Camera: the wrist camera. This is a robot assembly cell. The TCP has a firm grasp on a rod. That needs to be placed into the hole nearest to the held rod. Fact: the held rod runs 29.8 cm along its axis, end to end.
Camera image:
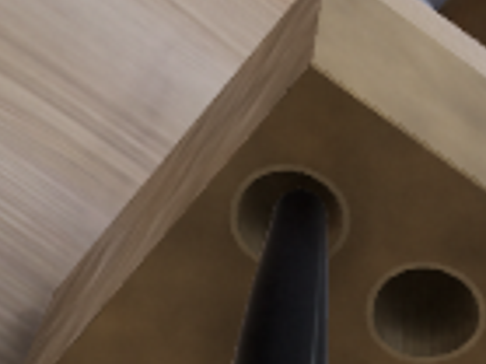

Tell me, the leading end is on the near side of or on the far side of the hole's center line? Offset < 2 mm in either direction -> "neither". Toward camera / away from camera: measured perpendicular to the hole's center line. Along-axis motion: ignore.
Near side

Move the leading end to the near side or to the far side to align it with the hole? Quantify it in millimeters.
Far side, 6.6 mm

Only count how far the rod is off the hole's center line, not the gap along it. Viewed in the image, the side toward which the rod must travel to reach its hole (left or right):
Left

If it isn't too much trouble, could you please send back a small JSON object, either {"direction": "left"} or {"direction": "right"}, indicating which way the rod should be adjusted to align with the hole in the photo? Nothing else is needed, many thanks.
{"direction": "left"}

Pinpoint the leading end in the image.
(301, 205)

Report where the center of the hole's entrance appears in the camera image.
(288, 218)

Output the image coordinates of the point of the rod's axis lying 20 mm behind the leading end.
(289, 292)

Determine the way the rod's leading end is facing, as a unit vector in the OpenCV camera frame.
[0.13, -0.33, 0.94]

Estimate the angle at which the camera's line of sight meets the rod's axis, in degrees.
32°

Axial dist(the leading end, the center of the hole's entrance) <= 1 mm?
No

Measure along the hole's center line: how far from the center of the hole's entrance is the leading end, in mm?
6.3 mm

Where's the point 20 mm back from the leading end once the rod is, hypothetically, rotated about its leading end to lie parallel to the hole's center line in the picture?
(289, 293)

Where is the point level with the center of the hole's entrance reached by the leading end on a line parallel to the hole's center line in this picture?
(304, 181)
